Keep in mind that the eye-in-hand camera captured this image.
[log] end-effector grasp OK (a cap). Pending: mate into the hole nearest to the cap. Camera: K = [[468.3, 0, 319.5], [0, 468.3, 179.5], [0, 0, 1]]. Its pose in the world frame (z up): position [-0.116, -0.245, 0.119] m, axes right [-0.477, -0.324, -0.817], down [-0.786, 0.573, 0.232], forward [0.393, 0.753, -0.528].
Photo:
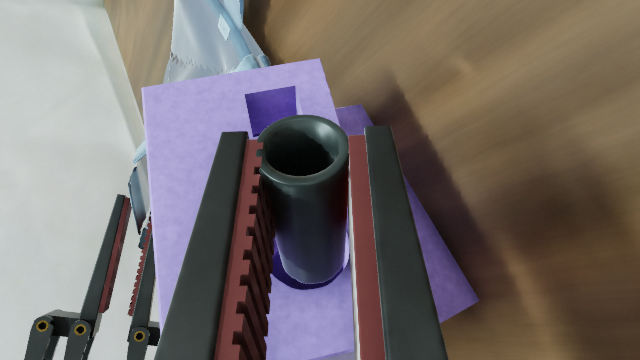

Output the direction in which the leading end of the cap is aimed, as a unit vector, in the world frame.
[-0.21, 0.93, -0.30]
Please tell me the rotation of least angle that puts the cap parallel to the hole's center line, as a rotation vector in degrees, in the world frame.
[-2, -4, -11]
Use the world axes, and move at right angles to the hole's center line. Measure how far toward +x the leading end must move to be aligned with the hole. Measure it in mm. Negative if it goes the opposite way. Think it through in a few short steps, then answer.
Move to the right ≈ -1.6 mm, along [-0.48, -0.30, -0.83]
Move further from the camera ≈ 5.2 mm, along [0.88, -0.16, -0.45]
x: -1.6 × -0.48 + 5.2 × 0.88 = 5.3 mm
=> 5.3
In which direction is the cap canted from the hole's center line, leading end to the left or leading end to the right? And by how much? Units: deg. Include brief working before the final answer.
Leading end at (313, 256)
30 mm back along its center line: (304, 175)
If it were straight, that would be at (314, 203)
The difference has a component of 10.3 px to the left
At about 5.48 px/mm, that's 10.3 / 5.48 = 1.9 mm
Its rear end leans asin(1.9 / 30) = 4° that way, so its leading end points to the right
=> Right, 4°
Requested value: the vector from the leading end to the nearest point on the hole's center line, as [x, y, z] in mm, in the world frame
[5.3, -0.4, -1.0]
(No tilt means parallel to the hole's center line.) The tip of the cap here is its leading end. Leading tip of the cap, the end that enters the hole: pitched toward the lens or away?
Toward the lens
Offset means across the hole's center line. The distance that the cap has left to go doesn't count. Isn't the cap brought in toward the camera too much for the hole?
Yes
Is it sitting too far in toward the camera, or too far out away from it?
Too far in toward the camera
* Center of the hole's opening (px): (306, 246)
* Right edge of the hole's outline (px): (349, 247)
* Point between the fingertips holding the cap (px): (309, 185)
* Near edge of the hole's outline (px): (305, 290)
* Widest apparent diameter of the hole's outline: 86 px
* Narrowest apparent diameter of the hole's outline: 82 px
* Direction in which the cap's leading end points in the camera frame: [0.04, 0.63, 0.78]
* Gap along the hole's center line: 8.4 mm
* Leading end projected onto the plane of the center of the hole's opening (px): (312, 266)
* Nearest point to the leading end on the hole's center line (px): (306, 235)
